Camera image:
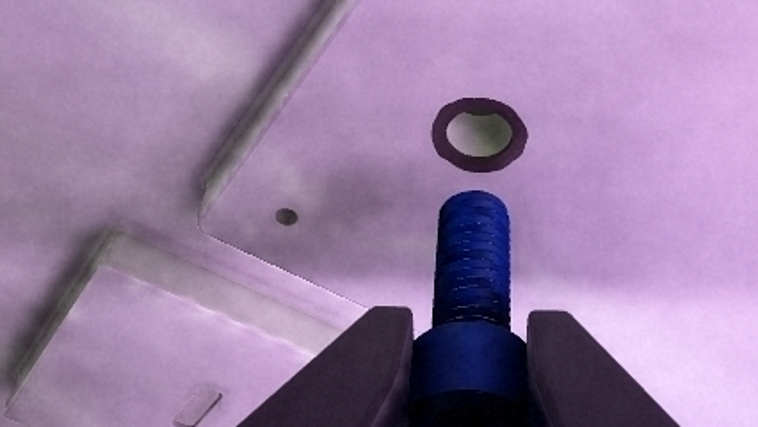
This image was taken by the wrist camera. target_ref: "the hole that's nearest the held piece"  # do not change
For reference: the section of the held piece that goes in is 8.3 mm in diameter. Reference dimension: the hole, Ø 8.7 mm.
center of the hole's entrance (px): (479, 135)
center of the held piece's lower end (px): (474, 215)
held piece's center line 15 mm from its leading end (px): (471, 318)
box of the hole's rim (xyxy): [445, 109, 512, 160]
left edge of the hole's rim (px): (445, 134)
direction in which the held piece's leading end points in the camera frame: [0.02, -0.66, 0.75]
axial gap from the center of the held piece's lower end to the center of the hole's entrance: 18 mm
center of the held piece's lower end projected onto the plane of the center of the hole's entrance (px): (478, 120)
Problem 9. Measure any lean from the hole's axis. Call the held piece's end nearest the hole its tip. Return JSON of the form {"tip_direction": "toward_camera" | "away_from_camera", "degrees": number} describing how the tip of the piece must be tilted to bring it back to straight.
{"tip_direction": "away_from_camera", "degrees": 2}
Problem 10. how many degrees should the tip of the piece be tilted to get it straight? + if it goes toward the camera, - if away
-2°
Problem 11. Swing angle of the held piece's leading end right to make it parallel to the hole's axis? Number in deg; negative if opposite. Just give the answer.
0
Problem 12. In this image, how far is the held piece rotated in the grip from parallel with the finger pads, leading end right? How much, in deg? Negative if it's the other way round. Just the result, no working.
0
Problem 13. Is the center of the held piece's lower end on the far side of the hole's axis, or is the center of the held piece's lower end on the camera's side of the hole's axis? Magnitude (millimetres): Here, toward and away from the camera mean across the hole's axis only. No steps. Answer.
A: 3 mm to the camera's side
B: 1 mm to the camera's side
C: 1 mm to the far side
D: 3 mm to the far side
A
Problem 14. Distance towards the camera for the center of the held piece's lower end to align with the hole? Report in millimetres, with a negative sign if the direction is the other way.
-3
